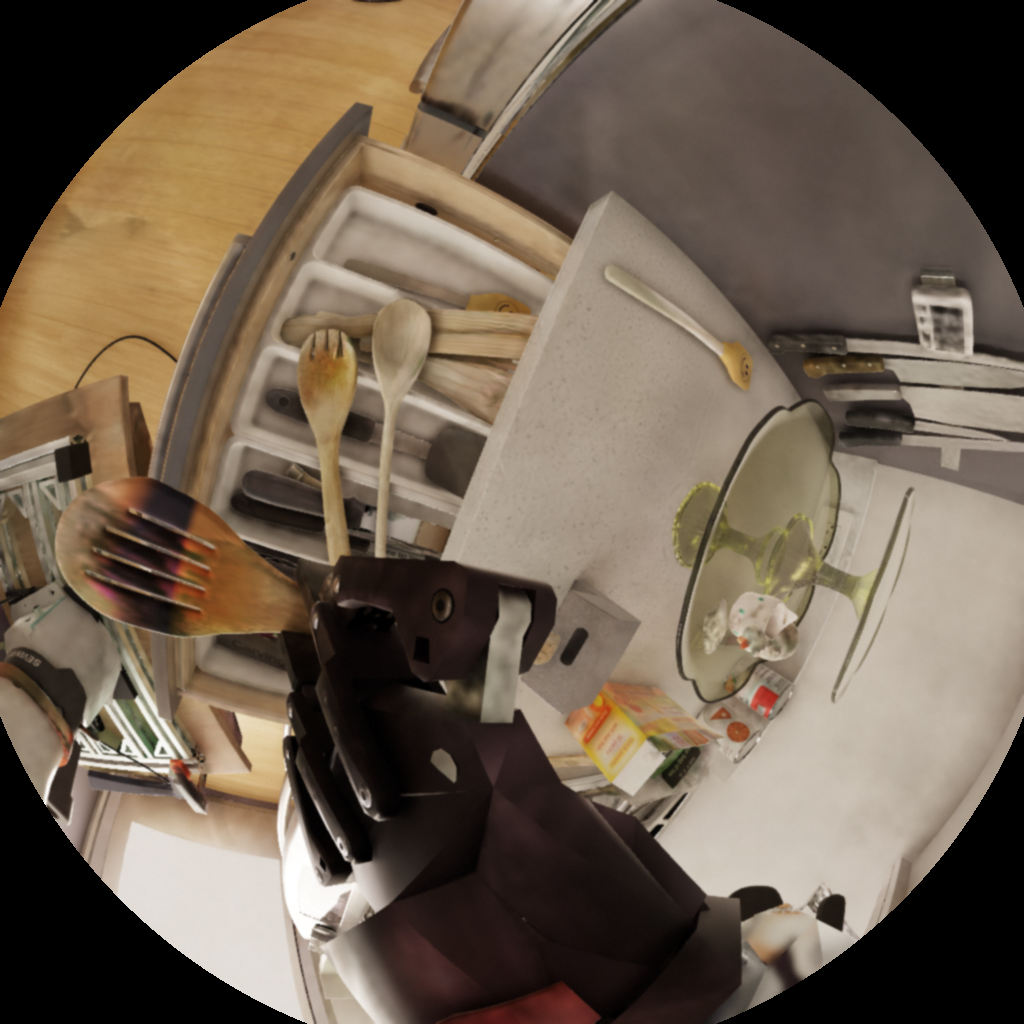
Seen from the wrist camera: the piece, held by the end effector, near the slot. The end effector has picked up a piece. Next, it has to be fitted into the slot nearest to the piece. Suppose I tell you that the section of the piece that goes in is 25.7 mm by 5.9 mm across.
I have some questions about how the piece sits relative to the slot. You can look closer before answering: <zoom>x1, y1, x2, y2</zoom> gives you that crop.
<zoom>520, 600, 620, 700</zoom>
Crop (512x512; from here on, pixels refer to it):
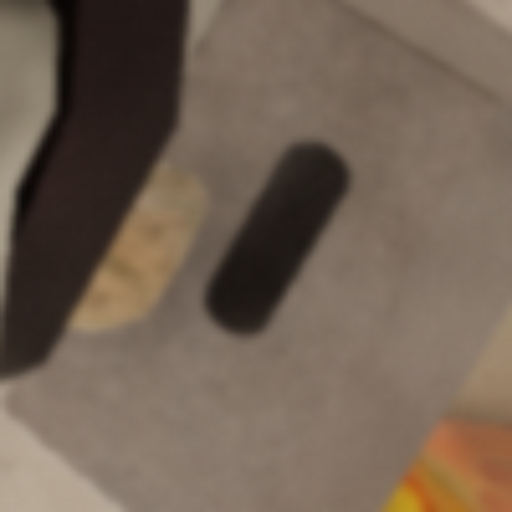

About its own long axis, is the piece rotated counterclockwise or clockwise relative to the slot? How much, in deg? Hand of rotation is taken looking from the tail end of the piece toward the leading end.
0°

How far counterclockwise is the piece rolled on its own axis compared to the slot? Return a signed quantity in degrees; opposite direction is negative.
0

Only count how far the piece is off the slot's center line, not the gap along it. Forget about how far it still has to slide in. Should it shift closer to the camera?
Yes

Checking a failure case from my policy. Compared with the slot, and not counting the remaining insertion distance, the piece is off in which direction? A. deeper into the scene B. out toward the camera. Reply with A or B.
A
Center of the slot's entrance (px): (275, 239)
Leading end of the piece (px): (176, 251)
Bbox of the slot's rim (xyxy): [206, 140, 349, 335]
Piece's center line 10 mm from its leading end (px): (131, 248)
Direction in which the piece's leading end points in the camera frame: [0.68, 0.32, 0.66]
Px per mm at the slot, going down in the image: 6.9
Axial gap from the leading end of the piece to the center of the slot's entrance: 15 mm
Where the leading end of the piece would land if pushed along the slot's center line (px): (228, 249)
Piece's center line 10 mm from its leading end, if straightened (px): (138, 253)
